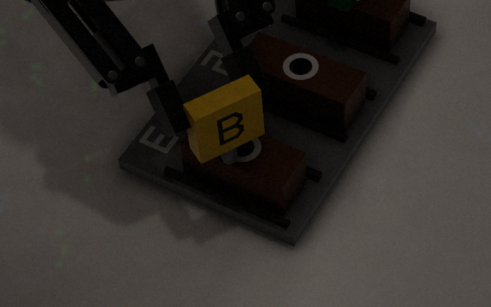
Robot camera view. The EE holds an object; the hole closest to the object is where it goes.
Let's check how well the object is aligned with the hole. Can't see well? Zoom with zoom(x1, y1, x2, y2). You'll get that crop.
zoom(190, 110, 290, 210)
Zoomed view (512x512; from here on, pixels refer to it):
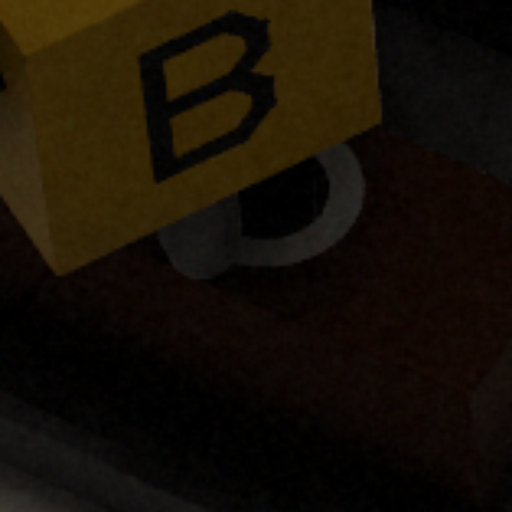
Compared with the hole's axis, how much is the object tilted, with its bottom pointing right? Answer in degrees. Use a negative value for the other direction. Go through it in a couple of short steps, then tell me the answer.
Bottom at (203, 256)
20 mm back along its center line: (181, 76)
If it were straight, that would be at (186, 77)
The difference has a component of 4.9 px left
At about 14.46 px/mm, that's 4.9 / 14.46 = 0.3 mm
Its back end leans asin(0.3 / 20) = 1° that way, so its bottom points right
Final answer: 1
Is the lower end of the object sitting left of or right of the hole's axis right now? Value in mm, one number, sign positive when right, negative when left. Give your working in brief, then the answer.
Bottom at (203, 256), hole at (267, 190)
Gap along the axis ≈ 1.7 mm
Pushed straight in, it lands at (204, 271)
Its miss has a component of 69.3 px left
Scale that way ≈ 13.86 px/mm
Offset = 69.3 / 13.86 = 5.0 mm
Final answer: -5.0
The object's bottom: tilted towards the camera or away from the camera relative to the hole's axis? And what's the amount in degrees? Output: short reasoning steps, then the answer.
If it were straight, the object would be seen about 38° from end-on
It's seen about 39° from end-on
Its back end leans 39 - 38 = 1° away from the camera, so its bottom points towards the camera
Final answer: 1 degree towards
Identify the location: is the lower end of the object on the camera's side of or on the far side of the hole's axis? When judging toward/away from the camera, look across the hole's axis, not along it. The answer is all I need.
camera's side
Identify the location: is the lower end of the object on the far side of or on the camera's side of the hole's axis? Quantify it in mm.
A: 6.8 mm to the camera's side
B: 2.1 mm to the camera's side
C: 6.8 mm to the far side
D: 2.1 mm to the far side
A
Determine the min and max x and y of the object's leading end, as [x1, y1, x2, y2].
[167, 228, 239, 285]
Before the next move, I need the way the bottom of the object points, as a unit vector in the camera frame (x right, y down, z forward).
[0.07, 0.62, 0.78]
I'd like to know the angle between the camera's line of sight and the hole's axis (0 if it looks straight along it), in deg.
39
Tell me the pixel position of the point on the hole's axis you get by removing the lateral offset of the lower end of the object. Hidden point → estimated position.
(265, 175)
